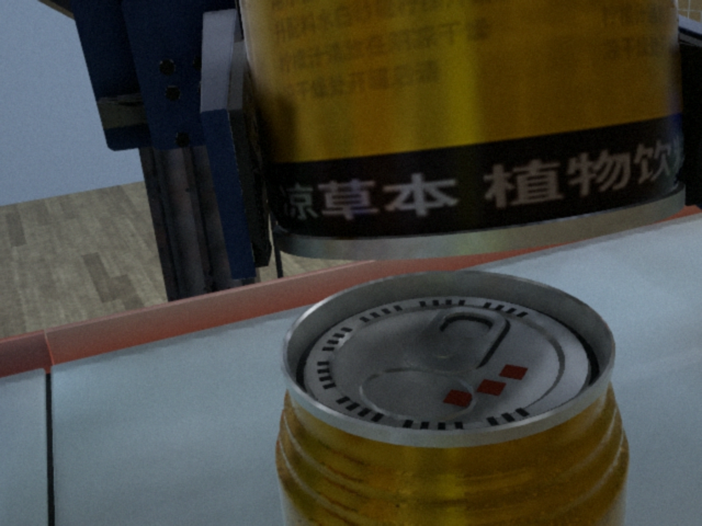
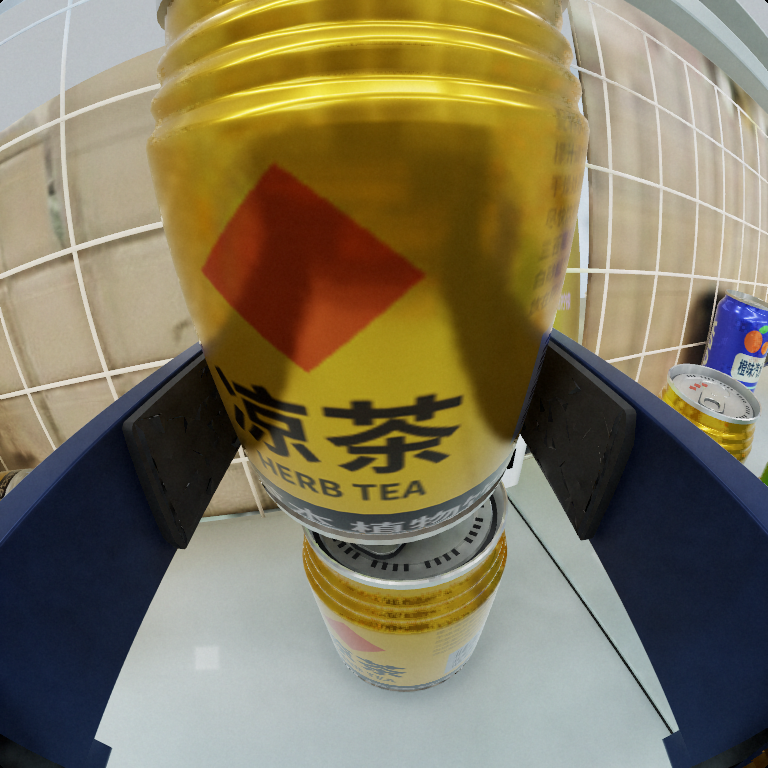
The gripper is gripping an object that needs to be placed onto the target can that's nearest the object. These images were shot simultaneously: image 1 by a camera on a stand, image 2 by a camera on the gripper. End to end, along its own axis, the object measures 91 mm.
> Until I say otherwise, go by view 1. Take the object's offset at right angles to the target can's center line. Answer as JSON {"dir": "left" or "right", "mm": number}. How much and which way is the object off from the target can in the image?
{"dir": "right", "mm": 5.6}
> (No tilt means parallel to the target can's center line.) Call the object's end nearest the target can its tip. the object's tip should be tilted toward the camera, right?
no
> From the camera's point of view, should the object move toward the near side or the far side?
Toward the far side.
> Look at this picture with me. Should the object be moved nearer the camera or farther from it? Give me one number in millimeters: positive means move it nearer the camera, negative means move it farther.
-1.4 mm
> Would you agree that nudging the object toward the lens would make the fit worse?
Yes
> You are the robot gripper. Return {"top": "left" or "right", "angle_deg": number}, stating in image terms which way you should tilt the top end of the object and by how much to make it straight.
{"top": "right", "angle_deg": 4}
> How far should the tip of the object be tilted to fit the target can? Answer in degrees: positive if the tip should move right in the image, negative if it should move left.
-4°
